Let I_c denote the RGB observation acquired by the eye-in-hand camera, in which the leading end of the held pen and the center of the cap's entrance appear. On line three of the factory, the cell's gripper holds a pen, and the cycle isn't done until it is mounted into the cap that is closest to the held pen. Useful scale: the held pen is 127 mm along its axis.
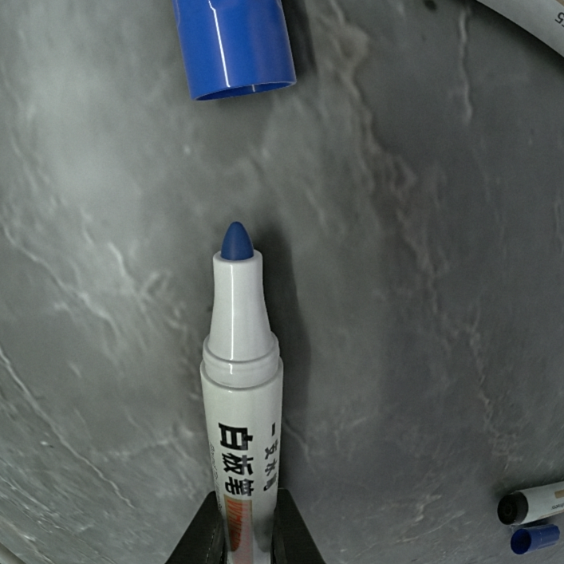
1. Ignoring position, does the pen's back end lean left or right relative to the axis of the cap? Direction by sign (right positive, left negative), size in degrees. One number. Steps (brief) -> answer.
Leading end at [236, 221]
50 mm back along its center line: [245, 463]
If it were straight, that would be at [279, 458]
The difference has a component of 34.6 px left
At about 4.79 px/mm, that's 34.6 / 4.79 = 7.2 mm
Its back end leans asin(7.2 / 50) = 8° that way, so its leading end points right
Answer: -8
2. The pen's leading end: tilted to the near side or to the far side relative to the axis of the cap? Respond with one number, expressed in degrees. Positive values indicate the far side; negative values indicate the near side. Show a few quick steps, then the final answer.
If it were straight, the pen would be seen about 105° from end-on
It's seen about 104° from end-on
Its back end leans 105 - 104 = 1° to the near side, so its leading end points to the far side
Answer: +1
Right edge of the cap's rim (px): [289, 84]
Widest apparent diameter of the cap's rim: 93 px
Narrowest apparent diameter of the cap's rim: 8 px
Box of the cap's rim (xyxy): [198, 82, 289, 100]
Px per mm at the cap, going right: 7.6
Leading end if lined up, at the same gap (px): [264, 212]
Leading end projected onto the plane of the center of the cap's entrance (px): [212, 95]
